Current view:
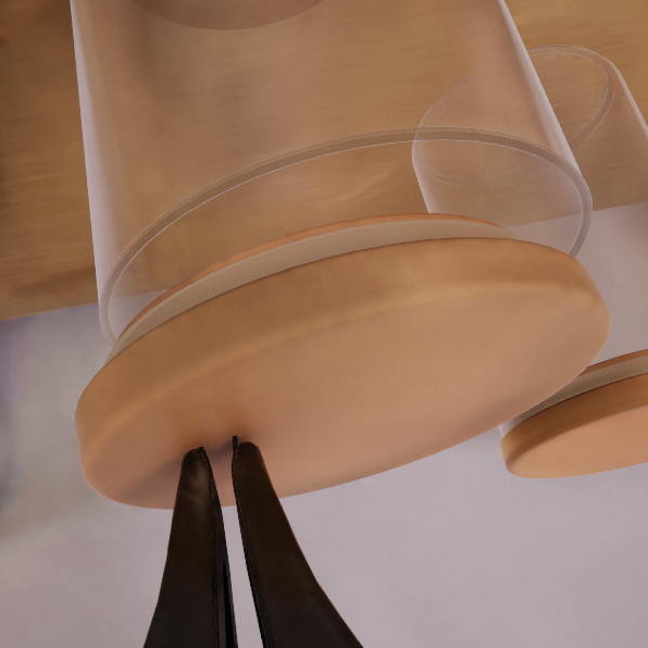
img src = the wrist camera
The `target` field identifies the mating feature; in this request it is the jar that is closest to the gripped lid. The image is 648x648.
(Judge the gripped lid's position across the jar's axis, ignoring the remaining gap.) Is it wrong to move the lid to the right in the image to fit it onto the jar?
No
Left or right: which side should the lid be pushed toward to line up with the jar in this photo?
right
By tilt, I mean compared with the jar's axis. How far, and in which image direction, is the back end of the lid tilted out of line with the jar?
3° to the right
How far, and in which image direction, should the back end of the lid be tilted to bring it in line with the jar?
3° to the left
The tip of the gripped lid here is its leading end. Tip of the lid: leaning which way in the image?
Left
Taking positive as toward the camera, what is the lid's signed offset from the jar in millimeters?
-4.9 mm
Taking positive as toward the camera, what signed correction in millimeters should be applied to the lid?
+4.9 mm
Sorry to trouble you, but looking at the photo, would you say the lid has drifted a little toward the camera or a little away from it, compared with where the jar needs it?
away
